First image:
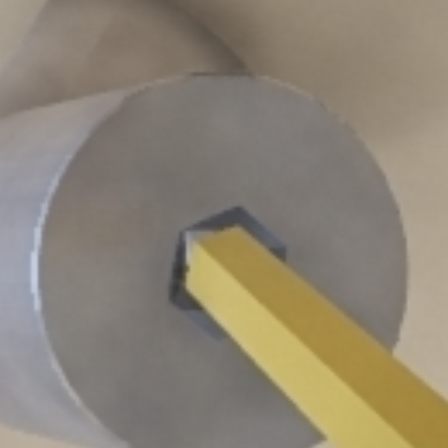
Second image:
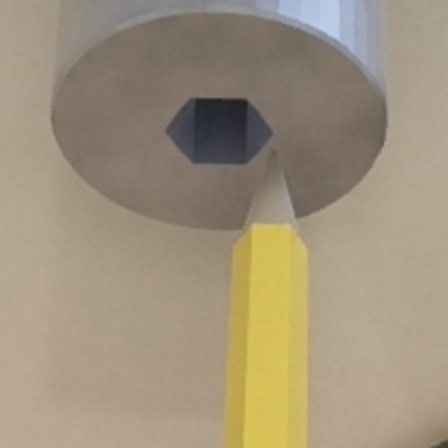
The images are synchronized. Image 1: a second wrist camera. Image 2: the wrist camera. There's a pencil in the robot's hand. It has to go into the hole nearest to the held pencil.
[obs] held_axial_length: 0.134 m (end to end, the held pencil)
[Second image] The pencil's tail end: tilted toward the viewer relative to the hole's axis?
yes

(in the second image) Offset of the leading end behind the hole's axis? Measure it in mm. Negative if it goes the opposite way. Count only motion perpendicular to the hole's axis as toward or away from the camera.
-0.3

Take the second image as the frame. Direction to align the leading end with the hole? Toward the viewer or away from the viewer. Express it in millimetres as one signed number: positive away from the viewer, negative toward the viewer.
0.3

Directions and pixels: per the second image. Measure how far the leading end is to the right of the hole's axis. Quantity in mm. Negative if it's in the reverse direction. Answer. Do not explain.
6.1

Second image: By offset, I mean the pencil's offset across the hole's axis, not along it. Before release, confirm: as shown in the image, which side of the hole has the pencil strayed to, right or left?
Right

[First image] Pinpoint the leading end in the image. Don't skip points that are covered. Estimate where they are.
x=189, y=234

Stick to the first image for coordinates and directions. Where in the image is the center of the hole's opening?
x=228, y=273

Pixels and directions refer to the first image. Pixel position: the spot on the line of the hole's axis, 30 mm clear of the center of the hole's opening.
x=364, y=274

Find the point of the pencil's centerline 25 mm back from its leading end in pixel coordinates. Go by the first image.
x=252, y=293

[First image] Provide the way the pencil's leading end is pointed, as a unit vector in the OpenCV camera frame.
[-0.22, -0.22, 0.95]

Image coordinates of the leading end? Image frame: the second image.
x=273, y=152

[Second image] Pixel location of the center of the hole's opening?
x=219, y=132

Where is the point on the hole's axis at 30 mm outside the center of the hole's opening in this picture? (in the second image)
x=211, y=365

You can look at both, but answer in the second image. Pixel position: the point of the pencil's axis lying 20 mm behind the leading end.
x=269, y=274

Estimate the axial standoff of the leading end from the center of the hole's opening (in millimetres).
2.8

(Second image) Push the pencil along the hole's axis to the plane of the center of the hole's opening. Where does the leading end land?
x=273, y=131

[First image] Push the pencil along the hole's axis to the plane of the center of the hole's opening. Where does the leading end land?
x=178, y=234

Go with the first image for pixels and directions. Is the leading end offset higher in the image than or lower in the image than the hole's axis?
higher
